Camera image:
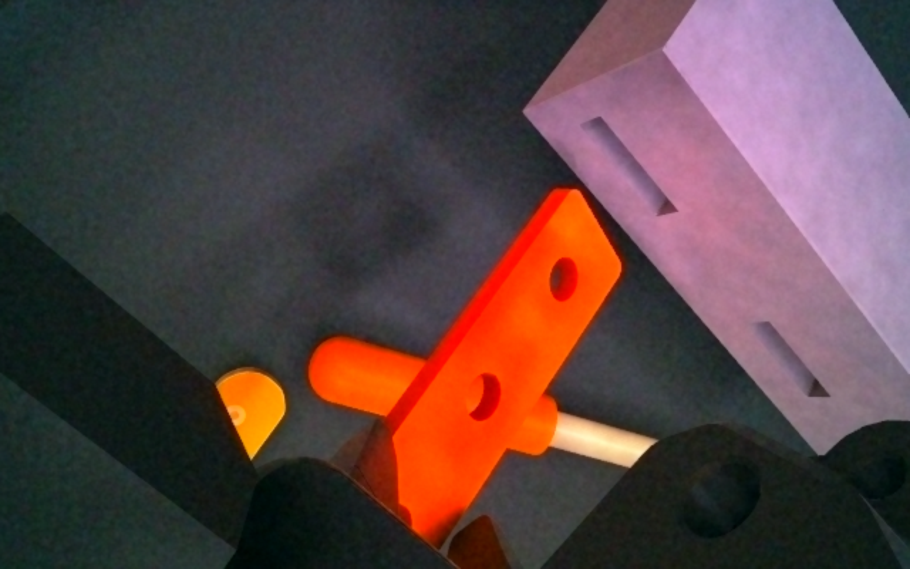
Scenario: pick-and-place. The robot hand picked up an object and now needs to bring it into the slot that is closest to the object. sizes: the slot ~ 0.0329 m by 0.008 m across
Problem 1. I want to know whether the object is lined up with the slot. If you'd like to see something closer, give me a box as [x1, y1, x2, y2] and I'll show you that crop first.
[350, 0, 910, 560]
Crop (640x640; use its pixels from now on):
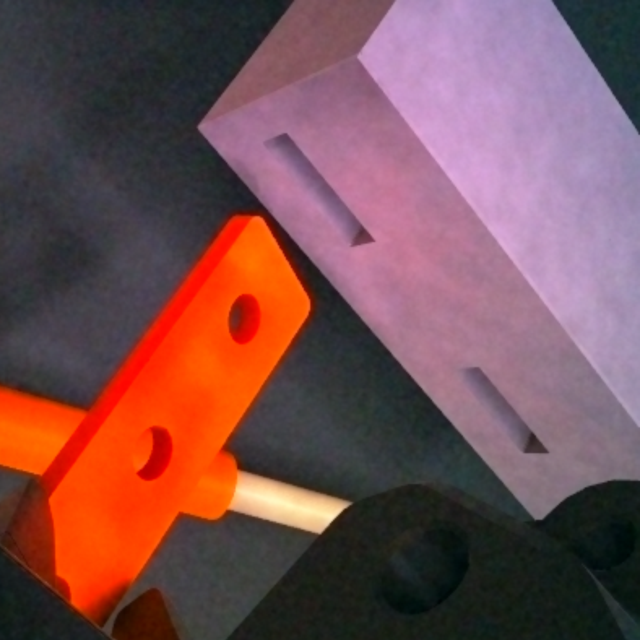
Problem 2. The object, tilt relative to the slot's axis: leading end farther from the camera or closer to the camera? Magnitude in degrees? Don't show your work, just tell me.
closer, 1 deg
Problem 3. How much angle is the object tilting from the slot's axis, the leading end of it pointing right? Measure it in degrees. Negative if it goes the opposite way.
+1
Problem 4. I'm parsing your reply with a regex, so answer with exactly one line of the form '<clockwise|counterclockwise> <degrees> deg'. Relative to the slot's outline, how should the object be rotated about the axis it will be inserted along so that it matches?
counterclockwise 17 deg
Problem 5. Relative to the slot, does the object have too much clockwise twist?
Yes.
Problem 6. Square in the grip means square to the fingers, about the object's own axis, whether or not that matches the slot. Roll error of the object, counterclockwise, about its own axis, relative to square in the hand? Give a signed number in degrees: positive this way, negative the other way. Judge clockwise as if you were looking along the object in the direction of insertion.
-18
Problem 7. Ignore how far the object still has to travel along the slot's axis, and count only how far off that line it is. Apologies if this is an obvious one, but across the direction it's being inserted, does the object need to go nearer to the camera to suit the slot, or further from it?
nearer
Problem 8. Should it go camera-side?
Yes.
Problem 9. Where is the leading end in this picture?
(277, 259)
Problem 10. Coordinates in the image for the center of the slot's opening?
(319, 192)
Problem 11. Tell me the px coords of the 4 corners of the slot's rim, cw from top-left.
(261, 142), (286, 132), (375, 241), (349, 247)
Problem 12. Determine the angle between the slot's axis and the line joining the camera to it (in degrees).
53 deg
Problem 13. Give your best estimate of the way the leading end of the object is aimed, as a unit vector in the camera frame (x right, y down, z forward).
[0.56, -0.73, 0.39]
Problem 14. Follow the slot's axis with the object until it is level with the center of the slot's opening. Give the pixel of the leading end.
(305, 216)
